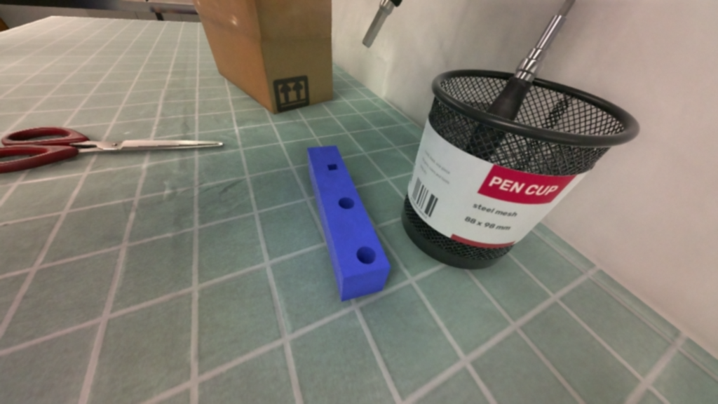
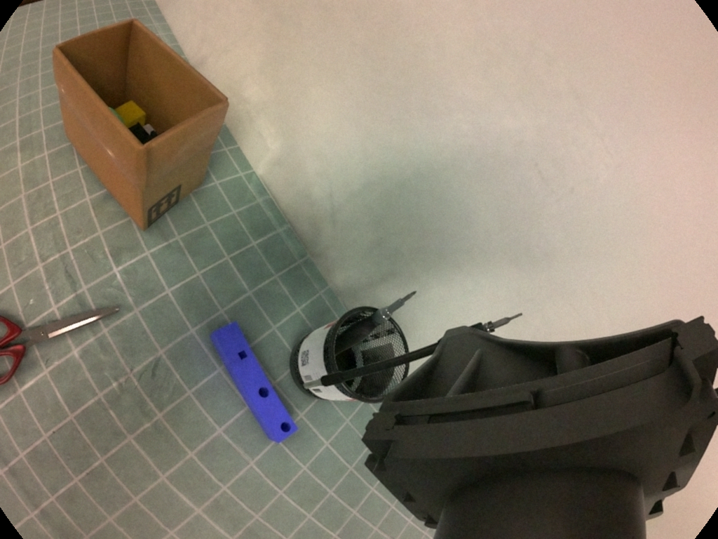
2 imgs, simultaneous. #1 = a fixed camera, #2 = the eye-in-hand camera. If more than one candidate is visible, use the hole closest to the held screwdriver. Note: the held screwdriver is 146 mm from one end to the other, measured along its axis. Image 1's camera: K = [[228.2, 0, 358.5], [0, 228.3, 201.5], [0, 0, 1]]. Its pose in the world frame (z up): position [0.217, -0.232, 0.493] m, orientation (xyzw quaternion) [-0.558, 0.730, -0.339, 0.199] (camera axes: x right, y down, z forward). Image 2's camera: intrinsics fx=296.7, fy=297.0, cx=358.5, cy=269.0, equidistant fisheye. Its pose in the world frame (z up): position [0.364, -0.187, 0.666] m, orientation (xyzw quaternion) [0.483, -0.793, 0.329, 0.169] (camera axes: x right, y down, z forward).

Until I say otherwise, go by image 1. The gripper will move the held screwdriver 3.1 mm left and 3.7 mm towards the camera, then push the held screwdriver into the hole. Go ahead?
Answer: No. Tilt the held screwdriver's back end 27 degrees left and 4 degrees towards the camera, pivoting on its leading end. Then make that move, and slide it straight in.
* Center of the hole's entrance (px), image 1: (346, 203)
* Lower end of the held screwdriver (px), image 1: (365, 45)
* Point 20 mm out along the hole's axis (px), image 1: (348, 178)
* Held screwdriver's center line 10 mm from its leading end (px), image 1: (380, 18)
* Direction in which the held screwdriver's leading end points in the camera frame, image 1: [-0.54, 0.64, 0.54]
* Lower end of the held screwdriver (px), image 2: (305, 385)
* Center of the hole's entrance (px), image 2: (263, 392)
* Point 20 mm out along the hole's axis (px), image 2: (270, 392)
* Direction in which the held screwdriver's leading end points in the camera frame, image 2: [-0.86, 0.39, 0.33]
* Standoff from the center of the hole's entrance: 84.9 mm
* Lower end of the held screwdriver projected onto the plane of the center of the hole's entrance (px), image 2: (266, 387)
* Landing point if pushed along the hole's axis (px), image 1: (351, 199)
